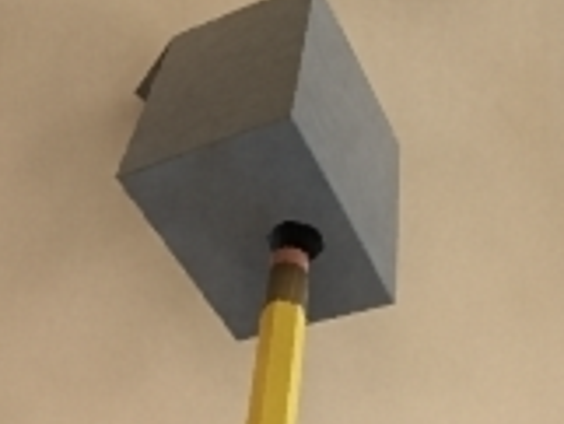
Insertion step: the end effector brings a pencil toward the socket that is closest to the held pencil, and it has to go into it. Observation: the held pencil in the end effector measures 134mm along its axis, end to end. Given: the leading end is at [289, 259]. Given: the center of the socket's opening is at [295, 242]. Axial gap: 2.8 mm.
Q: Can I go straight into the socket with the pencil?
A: No. Shift the pencil 2 mm toward the viewer. Then push it straight in.
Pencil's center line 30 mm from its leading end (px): [275, 386]
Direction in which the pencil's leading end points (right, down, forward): [0.14, -0.80, 0.58]
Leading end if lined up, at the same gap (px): [294, 252]
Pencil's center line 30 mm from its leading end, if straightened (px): [270, 383]
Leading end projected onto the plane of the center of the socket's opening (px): [291, 249]
